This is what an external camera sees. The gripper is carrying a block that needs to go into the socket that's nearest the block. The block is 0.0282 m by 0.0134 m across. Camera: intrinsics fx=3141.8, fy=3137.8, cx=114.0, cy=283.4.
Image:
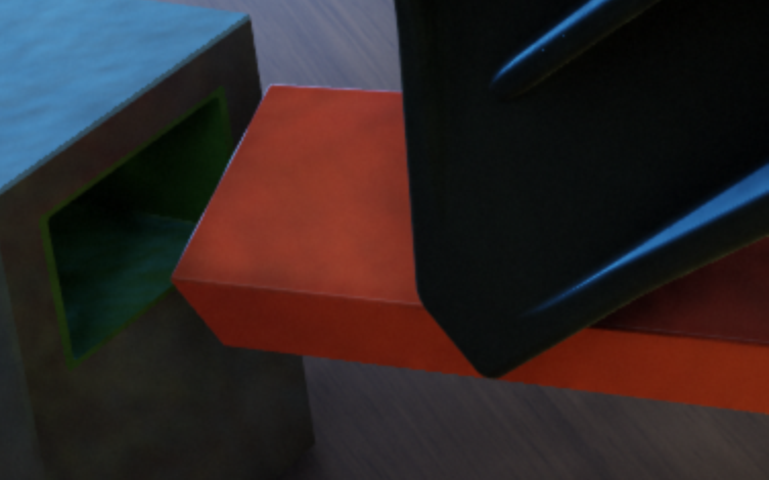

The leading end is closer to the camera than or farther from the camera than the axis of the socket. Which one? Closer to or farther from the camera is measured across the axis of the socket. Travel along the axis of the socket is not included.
farther
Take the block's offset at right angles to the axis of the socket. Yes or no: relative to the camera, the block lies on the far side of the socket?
Yes
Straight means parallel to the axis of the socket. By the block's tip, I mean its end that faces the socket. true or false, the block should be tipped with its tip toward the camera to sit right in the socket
true
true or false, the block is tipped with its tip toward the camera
false
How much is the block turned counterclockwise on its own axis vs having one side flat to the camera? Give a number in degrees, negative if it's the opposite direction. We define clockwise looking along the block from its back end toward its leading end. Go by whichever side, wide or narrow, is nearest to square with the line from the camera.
-33.1
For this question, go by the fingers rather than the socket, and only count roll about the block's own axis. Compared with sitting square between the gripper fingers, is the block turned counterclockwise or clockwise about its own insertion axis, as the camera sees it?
Counterclockwise
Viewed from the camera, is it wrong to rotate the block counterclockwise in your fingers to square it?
Yes
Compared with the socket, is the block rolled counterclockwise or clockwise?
counterclockwise
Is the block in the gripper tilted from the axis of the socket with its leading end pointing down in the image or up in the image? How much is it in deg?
4.2 degrees down
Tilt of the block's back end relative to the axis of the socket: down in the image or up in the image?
up
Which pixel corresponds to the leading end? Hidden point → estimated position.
(245, 213)
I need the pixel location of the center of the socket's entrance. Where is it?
(147, 225)
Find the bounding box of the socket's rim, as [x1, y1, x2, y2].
[46, 94, 240, 361]
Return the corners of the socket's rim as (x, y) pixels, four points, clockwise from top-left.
(46, 218), (218, 94), (240, 232), (74, 361)
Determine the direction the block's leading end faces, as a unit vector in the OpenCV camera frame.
[-0.76, -0.09, 0.64]
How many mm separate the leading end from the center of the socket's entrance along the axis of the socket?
9 mm
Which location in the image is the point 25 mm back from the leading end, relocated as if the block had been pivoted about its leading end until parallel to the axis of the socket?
(429, 248)
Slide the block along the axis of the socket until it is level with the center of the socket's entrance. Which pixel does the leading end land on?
(179, 201)
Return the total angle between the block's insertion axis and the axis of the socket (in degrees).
5.4
